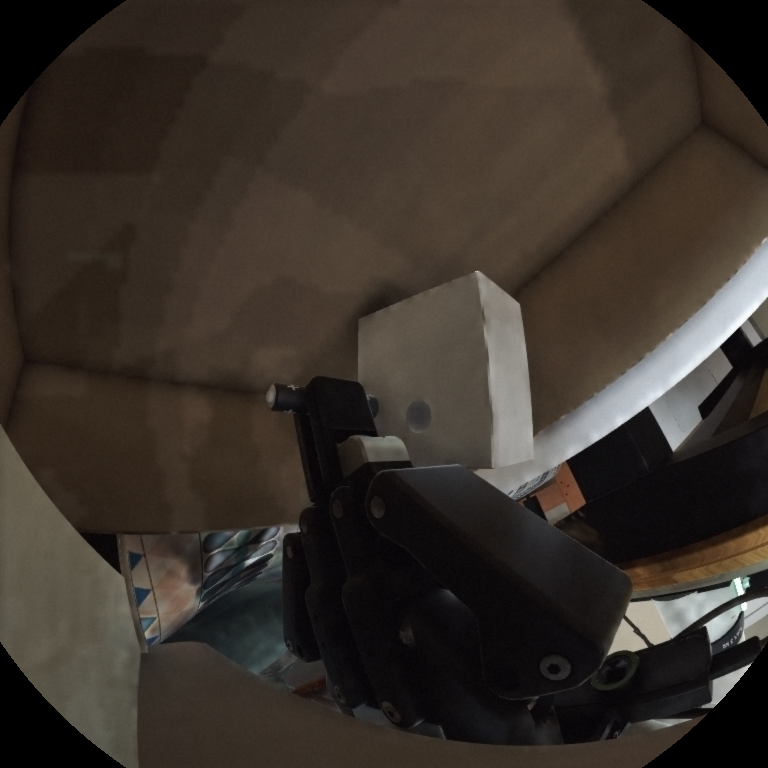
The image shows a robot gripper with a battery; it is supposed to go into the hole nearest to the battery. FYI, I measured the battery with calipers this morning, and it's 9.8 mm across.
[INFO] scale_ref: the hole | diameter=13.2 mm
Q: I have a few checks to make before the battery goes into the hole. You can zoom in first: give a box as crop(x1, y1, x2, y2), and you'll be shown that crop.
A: crop(350, 350, 450, 450)
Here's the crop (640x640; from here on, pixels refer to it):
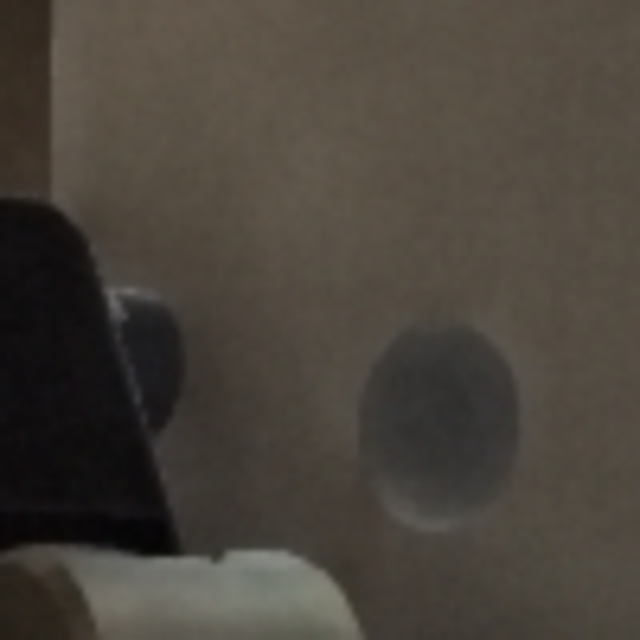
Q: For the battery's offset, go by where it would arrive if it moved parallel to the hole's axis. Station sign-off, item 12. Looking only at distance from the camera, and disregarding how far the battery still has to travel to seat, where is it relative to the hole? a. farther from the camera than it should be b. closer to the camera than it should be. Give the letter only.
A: a
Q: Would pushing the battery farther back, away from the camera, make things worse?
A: Yes
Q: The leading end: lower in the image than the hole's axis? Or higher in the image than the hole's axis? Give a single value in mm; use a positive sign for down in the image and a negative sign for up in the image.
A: -2.0
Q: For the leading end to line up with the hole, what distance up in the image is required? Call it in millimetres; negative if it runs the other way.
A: -2.0
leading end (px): [144, 370]
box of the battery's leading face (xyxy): [98, 293, 192, 448]
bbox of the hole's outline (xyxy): [357, 319, 520, 531]
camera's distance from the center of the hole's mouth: 12.8 cm
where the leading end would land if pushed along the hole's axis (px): [290, 383]
